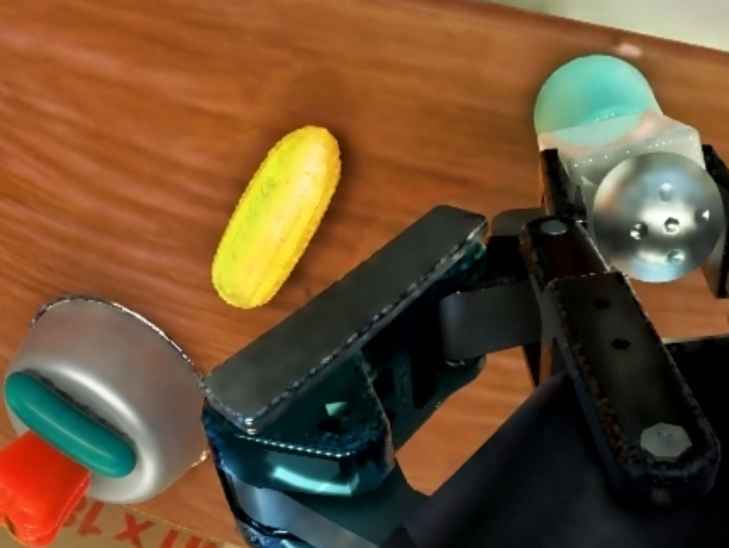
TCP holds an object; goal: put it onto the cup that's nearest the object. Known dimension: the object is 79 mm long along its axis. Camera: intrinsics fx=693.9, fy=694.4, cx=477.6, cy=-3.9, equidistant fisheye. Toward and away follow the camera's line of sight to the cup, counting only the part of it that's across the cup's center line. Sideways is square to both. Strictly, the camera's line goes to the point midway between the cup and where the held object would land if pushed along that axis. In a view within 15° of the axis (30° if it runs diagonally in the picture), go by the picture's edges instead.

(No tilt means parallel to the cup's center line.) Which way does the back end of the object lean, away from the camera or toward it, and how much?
Toward the camera, 12 degrees.

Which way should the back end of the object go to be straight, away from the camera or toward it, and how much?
Away from the camera, 12 degrees.

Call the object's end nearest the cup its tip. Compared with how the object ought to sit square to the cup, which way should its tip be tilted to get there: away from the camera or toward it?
Toward it

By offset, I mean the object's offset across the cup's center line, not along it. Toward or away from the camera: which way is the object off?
Toward the camera

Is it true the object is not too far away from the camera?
Yes

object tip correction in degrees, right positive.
6

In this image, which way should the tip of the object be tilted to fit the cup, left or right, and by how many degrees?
Right, 6 degrees

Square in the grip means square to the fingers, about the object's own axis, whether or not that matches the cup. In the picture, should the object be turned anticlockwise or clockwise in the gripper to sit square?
clockwise

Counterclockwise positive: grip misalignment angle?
+11°

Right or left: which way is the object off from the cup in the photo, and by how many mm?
Left, 6 mm

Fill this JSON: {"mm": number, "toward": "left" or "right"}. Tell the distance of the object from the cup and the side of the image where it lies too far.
{"mm": 6, "toward": "left"}

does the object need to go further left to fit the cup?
no
